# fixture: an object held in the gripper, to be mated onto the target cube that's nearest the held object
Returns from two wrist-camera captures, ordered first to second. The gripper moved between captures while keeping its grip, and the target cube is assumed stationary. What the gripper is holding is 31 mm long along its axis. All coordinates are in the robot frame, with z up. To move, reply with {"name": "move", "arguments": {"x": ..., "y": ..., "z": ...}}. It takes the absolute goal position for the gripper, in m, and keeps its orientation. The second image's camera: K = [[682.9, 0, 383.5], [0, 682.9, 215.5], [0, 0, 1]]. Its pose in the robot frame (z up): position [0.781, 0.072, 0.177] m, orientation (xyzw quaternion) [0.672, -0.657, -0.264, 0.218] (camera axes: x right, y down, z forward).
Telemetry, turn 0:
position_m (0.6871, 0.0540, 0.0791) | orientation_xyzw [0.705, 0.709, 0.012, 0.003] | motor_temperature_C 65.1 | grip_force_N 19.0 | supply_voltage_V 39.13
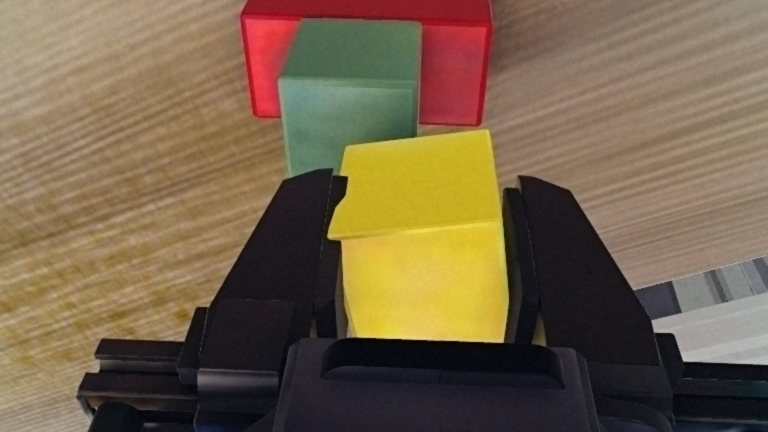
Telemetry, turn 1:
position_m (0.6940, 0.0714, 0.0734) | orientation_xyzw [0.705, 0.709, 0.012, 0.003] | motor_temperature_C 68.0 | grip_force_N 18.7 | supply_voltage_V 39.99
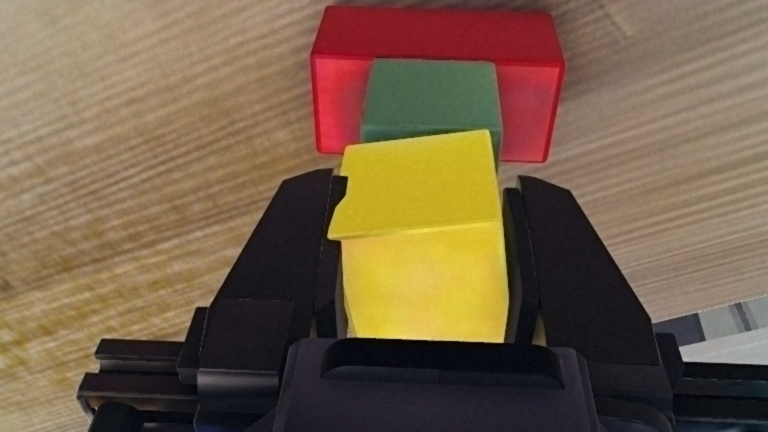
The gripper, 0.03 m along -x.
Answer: {"name": "move", "arguments": {"x": 0.6640, "y": 0.0714, "z": 0.0734}}
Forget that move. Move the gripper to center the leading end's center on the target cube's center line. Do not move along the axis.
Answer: {"name": "move", "arguments": {"x": 0.6935, "y": 0.0708, "z": 0.0734}}
